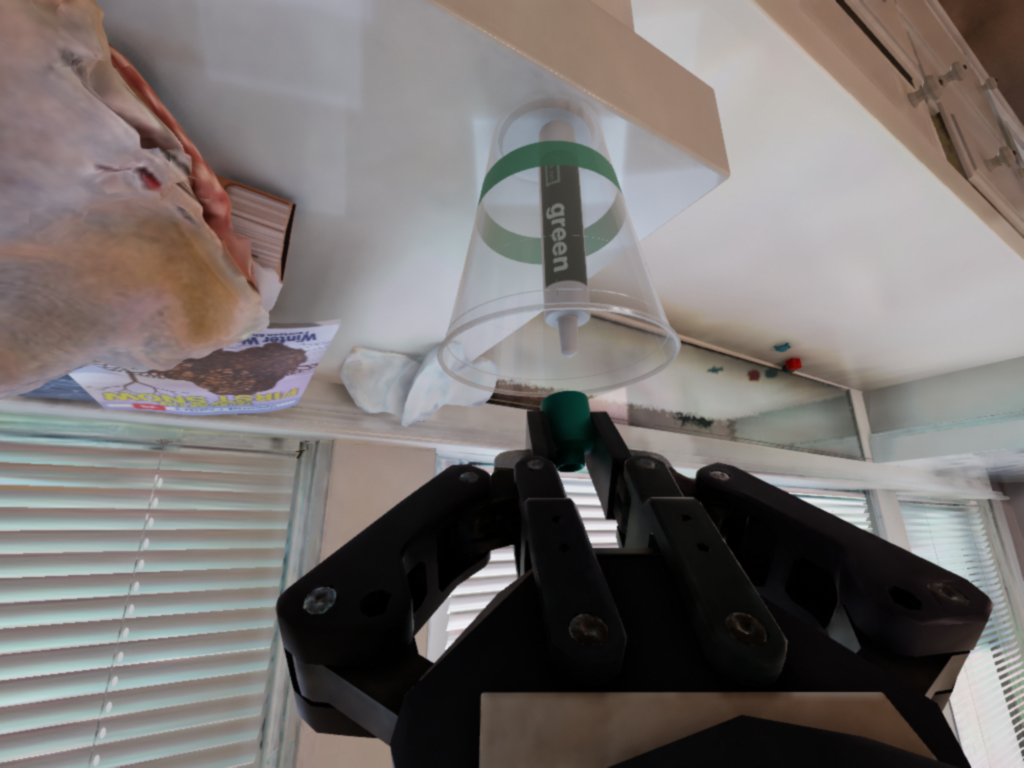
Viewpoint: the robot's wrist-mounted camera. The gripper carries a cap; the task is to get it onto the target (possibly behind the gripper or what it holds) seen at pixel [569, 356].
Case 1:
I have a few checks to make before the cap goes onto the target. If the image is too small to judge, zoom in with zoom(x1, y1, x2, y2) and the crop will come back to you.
zoom(490, 330, 640, 480)
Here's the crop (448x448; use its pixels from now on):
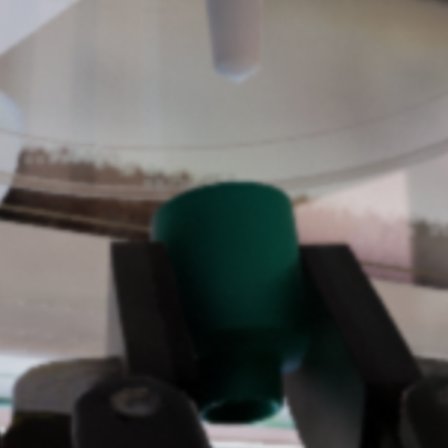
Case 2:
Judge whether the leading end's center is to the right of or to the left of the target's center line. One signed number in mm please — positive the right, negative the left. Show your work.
Leading end at (220, 211), target at (237, 78)
Gap along the axis ≈ 15.6 mm
Pushed straight on, it lands at (215, 98)
Its miss has a component of 23.2 px to the left
Scale that way ≈ 7.75 px/mm
Offset = 23.2 / 7.75 = 3.0 mm
Answer: -3.0
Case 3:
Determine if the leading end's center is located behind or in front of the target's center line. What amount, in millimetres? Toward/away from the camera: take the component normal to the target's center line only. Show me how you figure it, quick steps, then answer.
Leading end at (220, 211), target at (237, 78)
Gap along the axis ≈ 15.6 mm
Pushed straight on, it lands at (215, 98)
Its miss has a component of 19.4 px away from the viewer
Scale that way ≈ 2.79 px/mm
Offset = 19.4 / 2.79 = 7.0 mm
Answer: behind, 7.0 mm
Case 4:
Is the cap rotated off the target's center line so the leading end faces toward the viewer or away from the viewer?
away
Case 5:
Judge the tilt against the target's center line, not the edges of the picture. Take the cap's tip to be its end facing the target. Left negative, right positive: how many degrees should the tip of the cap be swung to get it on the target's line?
2°
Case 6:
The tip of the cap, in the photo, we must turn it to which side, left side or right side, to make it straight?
right
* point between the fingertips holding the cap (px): (223, 313)
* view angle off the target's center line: 68 degrees
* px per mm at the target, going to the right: 7.9
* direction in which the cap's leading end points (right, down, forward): [-0.02, -0.86, 0.52]
